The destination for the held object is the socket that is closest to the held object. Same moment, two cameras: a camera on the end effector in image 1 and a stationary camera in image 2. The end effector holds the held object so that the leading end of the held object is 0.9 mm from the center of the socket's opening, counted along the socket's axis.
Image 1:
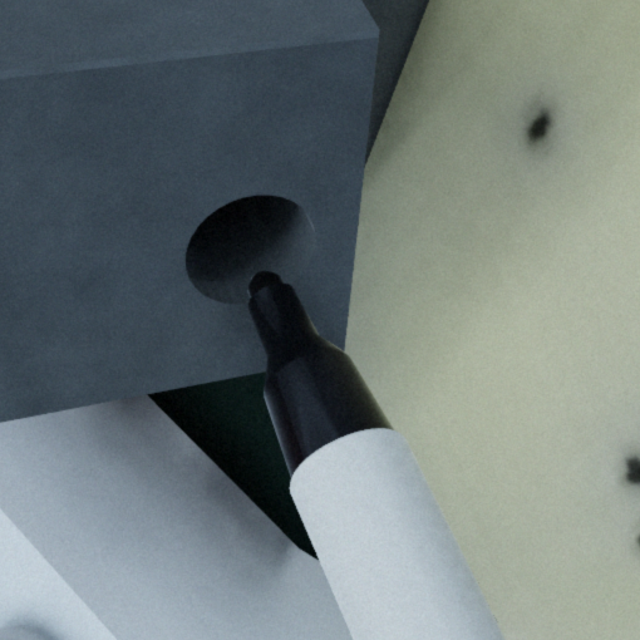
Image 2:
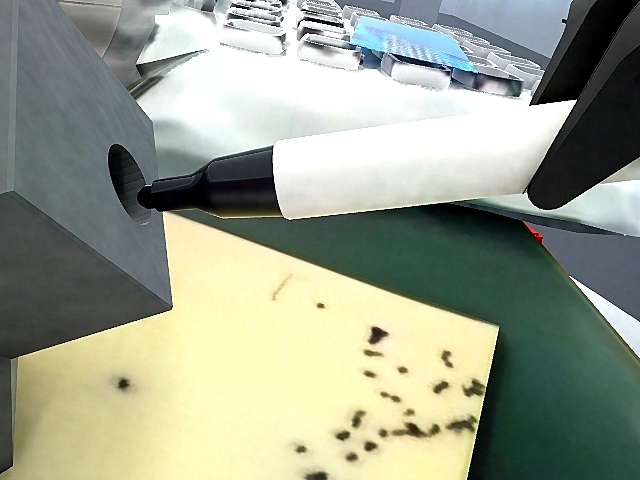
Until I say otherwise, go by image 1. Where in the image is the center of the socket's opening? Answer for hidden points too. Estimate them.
[251, 252]
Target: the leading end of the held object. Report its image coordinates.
[259, 274]
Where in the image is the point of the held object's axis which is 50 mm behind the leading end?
[399, 576]
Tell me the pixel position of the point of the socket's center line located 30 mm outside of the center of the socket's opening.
[321, 406]
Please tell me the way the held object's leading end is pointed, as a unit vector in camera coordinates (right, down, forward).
[-0.39, -0.86, 0.33]
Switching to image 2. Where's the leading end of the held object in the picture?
[138, 198]
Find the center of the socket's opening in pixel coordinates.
[130, 184]
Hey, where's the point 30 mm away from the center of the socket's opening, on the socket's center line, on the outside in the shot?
[257, 142]
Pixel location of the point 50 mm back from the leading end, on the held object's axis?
[362, 170]
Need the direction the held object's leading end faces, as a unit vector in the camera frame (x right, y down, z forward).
[-0.99, 0.11, 0.13]
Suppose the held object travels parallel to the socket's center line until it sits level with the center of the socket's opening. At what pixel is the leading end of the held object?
[134, 199]
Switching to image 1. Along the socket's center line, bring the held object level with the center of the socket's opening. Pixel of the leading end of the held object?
[257, 270]
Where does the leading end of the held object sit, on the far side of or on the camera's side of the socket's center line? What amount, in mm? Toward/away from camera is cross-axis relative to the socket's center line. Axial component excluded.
far side, 4 mm
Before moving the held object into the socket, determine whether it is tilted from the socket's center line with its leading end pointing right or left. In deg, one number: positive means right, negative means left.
0
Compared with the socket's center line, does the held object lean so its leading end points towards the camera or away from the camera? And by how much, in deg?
towards, 11°
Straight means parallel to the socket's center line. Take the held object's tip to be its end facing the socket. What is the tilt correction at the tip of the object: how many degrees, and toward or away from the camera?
11° away from the camera
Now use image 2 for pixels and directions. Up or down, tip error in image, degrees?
Up 10°
